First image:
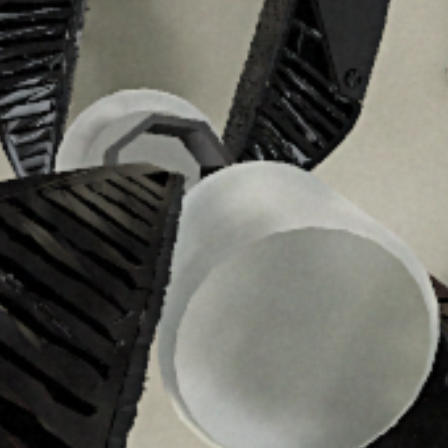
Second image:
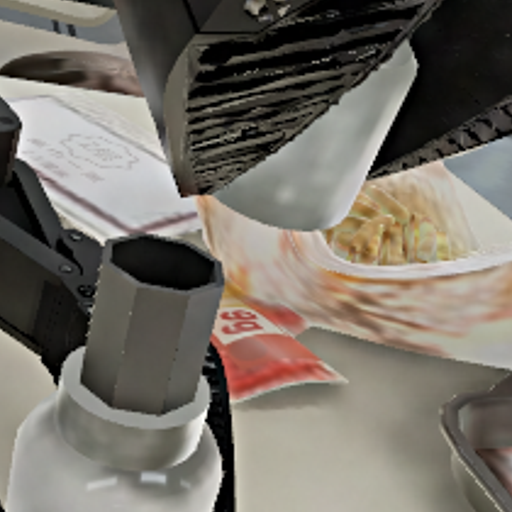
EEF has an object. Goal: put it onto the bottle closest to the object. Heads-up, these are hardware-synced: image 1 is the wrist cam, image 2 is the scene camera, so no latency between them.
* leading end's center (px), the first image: (259, 261)
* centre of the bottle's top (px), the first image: (172, 181)
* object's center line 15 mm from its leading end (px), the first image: (281, 304)
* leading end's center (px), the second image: (270, 177)
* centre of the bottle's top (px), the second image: (163, 262)
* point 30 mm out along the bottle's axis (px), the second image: (203, 84)
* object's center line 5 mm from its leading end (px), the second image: (281, 151)
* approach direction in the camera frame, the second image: [-0.23, 0.84, 0.48]
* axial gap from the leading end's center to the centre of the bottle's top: 17.9 mm
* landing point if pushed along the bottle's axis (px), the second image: (243, 275)
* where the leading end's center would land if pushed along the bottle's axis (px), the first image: (227, 245)
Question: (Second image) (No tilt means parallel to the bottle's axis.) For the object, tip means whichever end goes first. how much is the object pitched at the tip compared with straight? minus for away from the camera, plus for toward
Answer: -11°
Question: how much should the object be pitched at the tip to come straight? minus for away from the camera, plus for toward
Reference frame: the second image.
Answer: +11°
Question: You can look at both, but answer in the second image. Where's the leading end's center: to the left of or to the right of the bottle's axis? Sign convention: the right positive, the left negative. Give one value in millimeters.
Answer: 13.5
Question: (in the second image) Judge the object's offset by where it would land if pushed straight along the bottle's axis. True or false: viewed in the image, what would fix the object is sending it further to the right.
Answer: False
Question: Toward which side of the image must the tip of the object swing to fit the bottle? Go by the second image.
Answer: Right
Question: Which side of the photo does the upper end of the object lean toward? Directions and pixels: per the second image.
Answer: The right.
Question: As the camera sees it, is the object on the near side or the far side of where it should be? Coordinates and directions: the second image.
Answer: the far side
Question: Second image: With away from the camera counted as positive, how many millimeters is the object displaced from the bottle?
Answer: 2.5 mm
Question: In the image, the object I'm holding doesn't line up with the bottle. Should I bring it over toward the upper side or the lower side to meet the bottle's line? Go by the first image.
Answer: upper
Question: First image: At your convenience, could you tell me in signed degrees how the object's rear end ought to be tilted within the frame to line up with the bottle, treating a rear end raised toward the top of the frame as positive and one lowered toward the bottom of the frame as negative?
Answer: +10°
